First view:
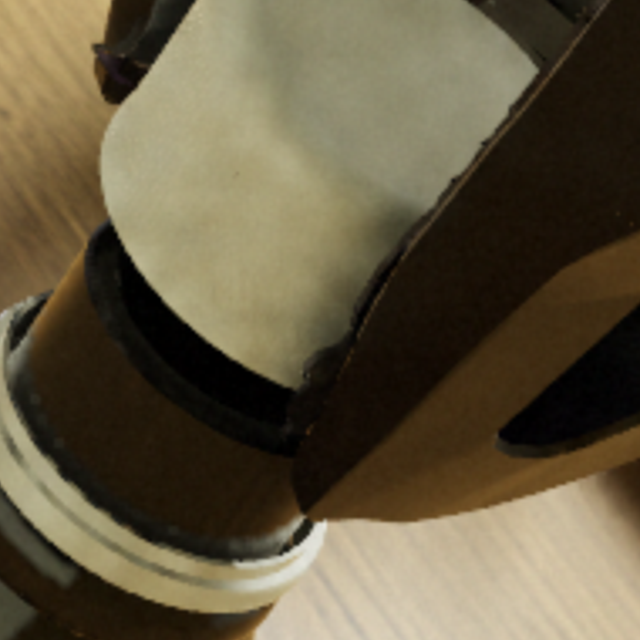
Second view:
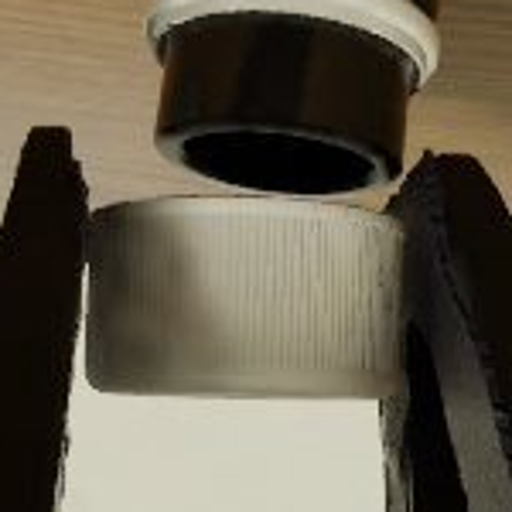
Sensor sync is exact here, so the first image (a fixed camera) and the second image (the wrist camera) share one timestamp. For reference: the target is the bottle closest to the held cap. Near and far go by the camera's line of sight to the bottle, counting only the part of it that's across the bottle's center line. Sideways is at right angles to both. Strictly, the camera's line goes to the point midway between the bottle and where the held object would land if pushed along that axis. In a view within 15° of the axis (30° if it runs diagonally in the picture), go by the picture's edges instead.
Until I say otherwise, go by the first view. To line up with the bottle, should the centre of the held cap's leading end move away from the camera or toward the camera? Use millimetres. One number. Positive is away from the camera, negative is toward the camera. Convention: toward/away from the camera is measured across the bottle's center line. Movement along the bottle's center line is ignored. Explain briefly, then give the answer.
The first view: leading end at (288, 236), bottle at (240, 322)
The second view: leading end at (246, 222), bottle at (277, 165)
Let g be the gap along the axis, d the offset away from the first view's camera, and s the offset to the right in the first view
s ≈ -0.9 mm
In the first view it looks 6.9 mm out along the axis: 0.85 g + 0.53 d = 6.9
In the second view it looks 5.6 mm out along the axis: 0.96 g - 0.24 d - 0.16 s = 5.6
Solving: g = 6.4 mm, d = 2.8 mm
=> -2.8
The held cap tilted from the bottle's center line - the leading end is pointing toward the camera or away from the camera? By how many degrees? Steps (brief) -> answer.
If it were straight, the held cap would be seen about 61° from end-on
It's seen about 54° from end-on
Its tail end leans 61 - 54 = 7° toward the camera, so its leading end points away from the camera
=> away, 7°
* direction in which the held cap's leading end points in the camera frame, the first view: [-0.43, 0.65, 0.63]
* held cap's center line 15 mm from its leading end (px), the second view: (241, 384)
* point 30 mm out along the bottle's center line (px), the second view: (240, 482)
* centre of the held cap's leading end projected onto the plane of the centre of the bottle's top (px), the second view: (254, 157)
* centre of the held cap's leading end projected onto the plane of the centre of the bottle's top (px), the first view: (241, 299)
